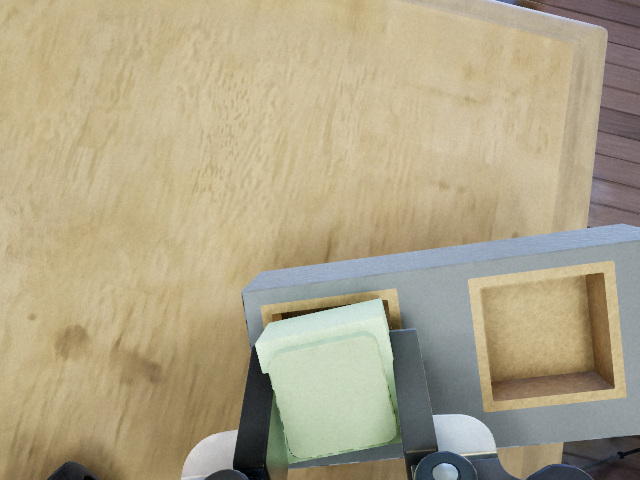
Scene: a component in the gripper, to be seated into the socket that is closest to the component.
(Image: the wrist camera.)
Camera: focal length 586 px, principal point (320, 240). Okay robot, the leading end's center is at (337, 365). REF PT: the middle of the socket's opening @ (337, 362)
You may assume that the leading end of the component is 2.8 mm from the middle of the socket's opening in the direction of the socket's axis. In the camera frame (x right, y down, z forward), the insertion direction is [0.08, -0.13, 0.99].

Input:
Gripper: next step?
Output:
Turn the component 5.4° clockwise, as seen from its back end. Then push it straight in.

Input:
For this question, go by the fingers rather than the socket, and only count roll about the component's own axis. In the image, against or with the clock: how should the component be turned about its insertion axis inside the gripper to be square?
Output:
with the clock

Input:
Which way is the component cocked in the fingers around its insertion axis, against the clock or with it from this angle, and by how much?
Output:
Against the clock, 6.1°

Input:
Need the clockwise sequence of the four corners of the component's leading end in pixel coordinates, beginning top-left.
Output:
(268, 322), (381, 297), (407, 408), (295, 430)

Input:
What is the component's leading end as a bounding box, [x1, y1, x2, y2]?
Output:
[268, 297, 407, 430]

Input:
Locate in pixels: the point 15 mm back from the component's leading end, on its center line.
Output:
(334, 385)

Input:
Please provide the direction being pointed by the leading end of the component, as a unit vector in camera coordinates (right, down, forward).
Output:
[0.08, -0.12, 0.99]

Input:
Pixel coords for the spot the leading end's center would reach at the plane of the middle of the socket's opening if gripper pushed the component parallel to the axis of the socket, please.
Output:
(338, 362)

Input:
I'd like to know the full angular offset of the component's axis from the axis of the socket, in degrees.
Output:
0.4
